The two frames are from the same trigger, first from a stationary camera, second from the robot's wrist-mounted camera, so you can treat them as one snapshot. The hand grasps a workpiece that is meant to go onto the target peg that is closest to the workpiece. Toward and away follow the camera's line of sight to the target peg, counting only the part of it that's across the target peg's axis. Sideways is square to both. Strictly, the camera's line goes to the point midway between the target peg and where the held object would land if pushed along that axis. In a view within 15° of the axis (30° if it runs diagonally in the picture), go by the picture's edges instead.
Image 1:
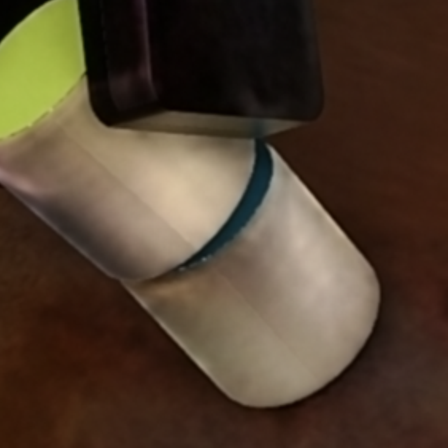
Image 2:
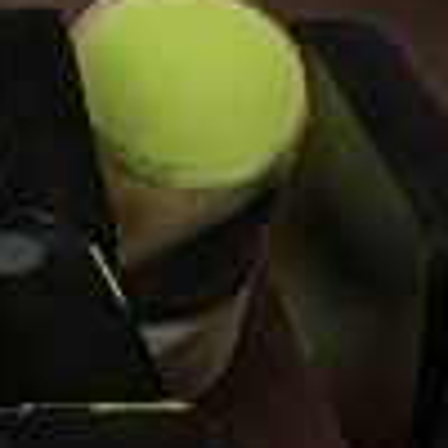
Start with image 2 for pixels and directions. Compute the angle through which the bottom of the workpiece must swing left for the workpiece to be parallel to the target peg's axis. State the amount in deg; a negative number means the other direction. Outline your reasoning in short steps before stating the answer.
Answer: Bottom at [146, 204]
10 mm back along its center line: [167, 140]
If it were straight, that would be at [156, 145]
The difference has a component of 10.2 px right
At about 13.27 px/mm, that's 10.2 / 13.27 = 0.8 mm
Its rear end leans asin(0.8 / 10) = 5° that way, so its bottom points left
=> -5
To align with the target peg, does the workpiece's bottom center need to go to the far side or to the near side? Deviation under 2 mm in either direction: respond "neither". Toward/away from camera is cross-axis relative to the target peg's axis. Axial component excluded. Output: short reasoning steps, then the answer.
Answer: Image 2: bottom at [146, 204], target peg at [148, 220]
Image 1: bottom at [178, 198], target peg at [188, 207]
Let g be the gap along the axis, d the offset away from image 2's camera, and s the offset to the right in image 2
s ≈ -0.3 mm
In image 2 it looks 1.2 mm out along the axis: 0.44 g + 0.9 d = 1.2
In image 1 it looks 1.2 mm out along the axis: 0.83 g - 0.27 d + 0.49 s = 1.2
Solving: g = 1.8 mm, d = 0.5 mm
=> neither
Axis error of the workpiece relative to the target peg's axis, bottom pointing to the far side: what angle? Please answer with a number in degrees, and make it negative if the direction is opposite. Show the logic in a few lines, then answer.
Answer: Bottom at [146, 204]
10 mm back along its center line: [167, 140]
If it were straight, that would be at [156, 145]
The difference has a component of 7.3 px to the far side
At about 11.65 px/mm, that's 7.3 / 11.65 = 0.6 mm
Its rear end leans asin(0.6 / 10) = 3° that way, so its bottom points to the near side
=> -3
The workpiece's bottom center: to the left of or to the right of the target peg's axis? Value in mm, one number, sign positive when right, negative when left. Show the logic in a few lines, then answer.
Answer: Bottom at [146, 204], target peg at [148, 220]
Gap along the axis ≈ 1.7 mm
Pushed straight on, it lands at [145, 214]
Its miss has a component of 4.3 px left
Scale that way ≈ 12.58 px/mm
Offset = 4.3 / 12.58 = 0.3 mm
=> -0.3
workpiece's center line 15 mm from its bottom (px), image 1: [67, 98]
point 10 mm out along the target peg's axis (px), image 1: [125, 135]
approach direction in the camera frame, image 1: [0.57, 0.63, 0.53]
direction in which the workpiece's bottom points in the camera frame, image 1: [0.65, 0.58, 0.49]
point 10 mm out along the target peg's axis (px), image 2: [158, 162]
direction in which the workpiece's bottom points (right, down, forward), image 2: [-0.07, 0.61, 0.79]
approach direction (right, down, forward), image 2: [0.01, 0.57, 0.82]
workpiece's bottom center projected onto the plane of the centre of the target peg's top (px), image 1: [189, 211]
